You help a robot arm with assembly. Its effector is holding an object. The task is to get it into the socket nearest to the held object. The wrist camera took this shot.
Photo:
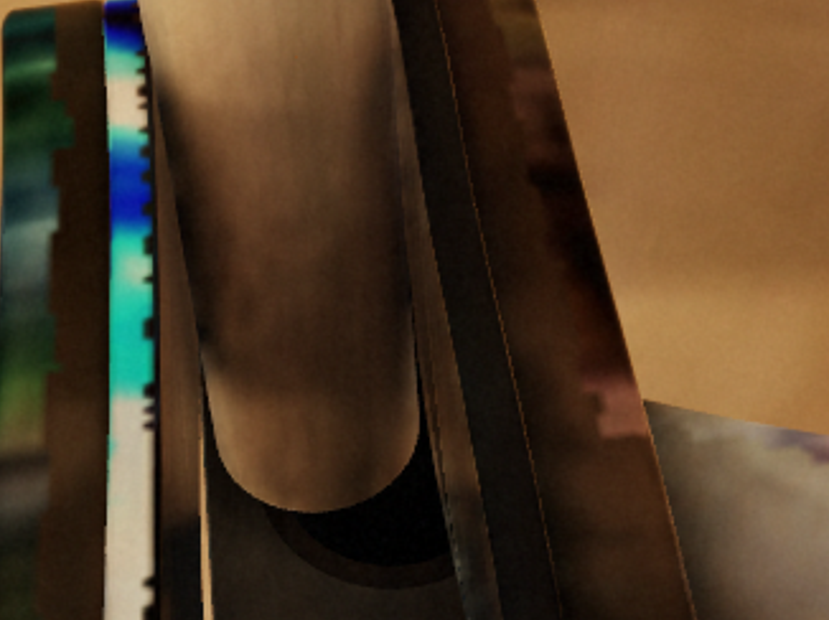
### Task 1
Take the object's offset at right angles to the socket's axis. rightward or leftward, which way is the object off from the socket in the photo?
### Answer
leftward
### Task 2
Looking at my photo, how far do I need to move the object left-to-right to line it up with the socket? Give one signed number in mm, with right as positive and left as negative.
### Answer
+4 mm
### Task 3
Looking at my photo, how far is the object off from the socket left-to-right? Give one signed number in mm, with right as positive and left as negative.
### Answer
-4 mm
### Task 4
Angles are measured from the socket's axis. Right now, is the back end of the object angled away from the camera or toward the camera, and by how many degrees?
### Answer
Away from the camera, 9.4 degrees
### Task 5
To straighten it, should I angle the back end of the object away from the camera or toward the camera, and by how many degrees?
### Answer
Toward the camera, 9.4 degrees
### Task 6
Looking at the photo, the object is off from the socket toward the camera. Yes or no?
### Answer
No
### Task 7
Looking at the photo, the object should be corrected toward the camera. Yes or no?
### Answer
Yes
